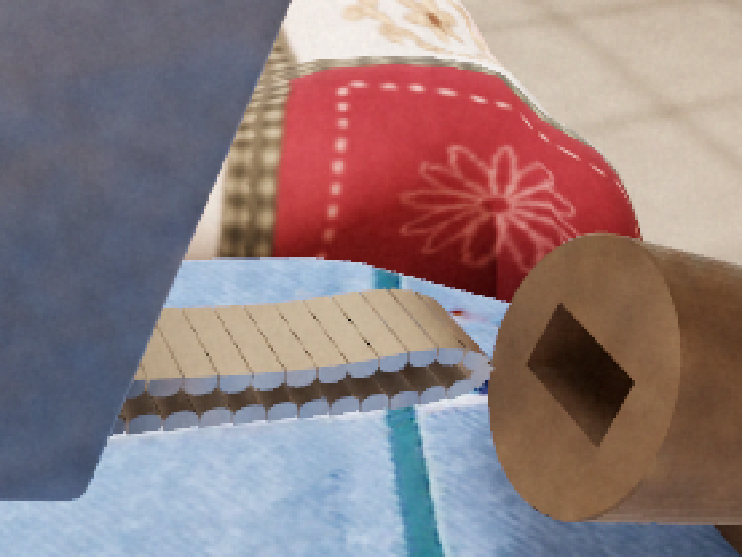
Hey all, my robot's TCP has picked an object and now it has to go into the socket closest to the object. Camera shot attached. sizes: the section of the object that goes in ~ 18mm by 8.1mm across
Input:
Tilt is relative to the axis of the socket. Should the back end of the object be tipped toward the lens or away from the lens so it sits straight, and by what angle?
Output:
Toward the lens, 11°
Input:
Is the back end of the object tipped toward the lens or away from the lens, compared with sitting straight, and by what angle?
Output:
Away from the lens, 11°
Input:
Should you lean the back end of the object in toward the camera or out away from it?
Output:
toward
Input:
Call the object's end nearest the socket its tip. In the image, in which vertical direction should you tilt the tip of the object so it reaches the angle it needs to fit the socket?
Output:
Down
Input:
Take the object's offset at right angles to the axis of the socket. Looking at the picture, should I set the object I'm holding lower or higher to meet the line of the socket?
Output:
lower
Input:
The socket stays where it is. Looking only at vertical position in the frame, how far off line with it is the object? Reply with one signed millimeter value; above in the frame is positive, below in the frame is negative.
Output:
+2.2 mm
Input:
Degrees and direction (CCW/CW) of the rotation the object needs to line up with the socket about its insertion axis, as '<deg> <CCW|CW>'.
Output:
7 CW
